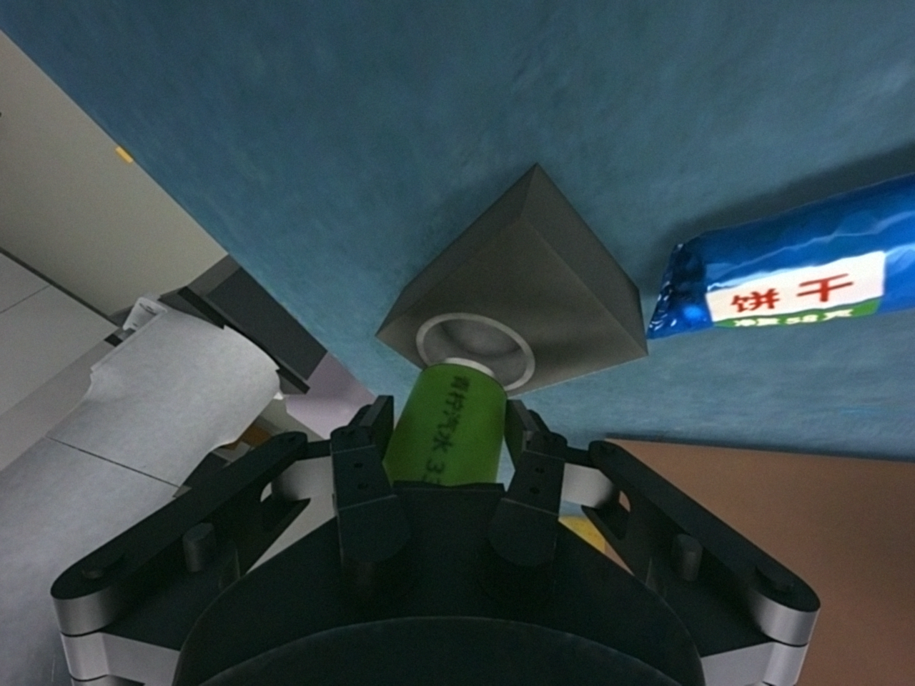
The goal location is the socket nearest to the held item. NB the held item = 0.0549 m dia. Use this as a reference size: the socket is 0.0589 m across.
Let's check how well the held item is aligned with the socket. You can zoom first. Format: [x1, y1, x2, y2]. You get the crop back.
[340, 280, 590, 530]
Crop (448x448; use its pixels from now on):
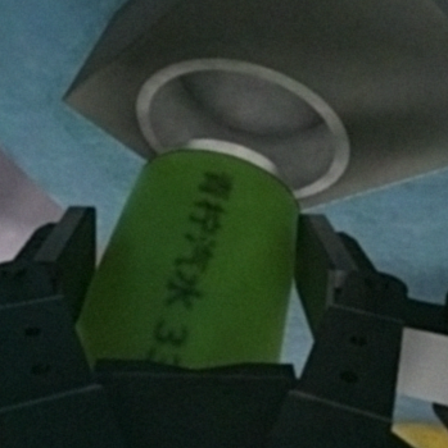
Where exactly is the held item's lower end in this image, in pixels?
[221, 188]
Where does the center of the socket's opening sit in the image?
[238, 138]
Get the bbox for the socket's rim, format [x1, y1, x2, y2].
[148, 69, 335, 193]
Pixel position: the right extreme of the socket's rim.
[330, 167]
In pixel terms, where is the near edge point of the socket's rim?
[258, 76]
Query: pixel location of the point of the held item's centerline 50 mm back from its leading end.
[179, 334]
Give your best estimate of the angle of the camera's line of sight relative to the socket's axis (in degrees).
54°
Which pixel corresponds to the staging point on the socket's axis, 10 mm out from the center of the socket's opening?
[230, 164]
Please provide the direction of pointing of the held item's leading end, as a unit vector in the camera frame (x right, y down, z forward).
[0.24, -0.69, 0.68]
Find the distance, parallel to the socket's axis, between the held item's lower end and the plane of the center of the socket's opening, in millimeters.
6.5 mm
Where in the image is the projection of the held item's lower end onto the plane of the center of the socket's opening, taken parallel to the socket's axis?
[226, 173]
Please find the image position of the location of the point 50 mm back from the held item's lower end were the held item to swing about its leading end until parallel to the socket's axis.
[174, 338]
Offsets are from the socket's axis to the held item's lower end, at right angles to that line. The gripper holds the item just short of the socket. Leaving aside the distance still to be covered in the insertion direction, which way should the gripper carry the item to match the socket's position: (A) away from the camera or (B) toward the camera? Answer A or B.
B
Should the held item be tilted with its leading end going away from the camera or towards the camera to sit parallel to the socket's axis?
towards
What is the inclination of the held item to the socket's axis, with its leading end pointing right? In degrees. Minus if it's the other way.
-1
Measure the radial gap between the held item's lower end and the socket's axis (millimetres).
21.0 mm
